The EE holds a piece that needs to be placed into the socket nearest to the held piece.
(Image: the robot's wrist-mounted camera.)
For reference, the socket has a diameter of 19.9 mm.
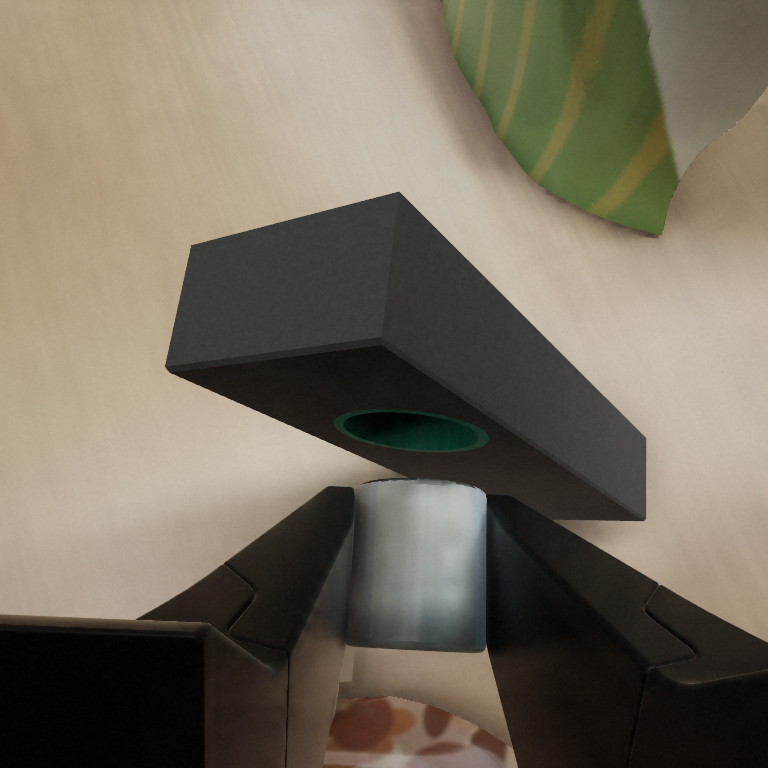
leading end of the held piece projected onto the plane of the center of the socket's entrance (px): (425, 434)
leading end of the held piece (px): (419, 490)
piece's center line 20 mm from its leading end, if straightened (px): (405, 637)
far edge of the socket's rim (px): (409, 448)
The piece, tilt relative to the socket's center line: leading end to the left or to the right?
left
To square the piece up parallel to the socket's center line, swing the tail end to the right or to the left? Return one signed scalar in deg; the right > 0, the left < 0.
-4
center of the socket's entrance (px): (410, 432)
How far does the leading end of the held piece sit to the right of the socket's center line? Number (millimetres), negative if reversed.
2.1
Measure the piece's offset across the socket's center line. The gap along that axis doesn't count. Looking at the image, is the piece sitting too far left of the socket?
No
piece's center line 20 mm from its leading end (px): (414, 638)
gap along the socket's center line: 8.3 mm
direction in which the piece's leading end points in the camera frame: [0.05, -0.95, 0.32]
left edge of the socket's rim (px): (343, 425)
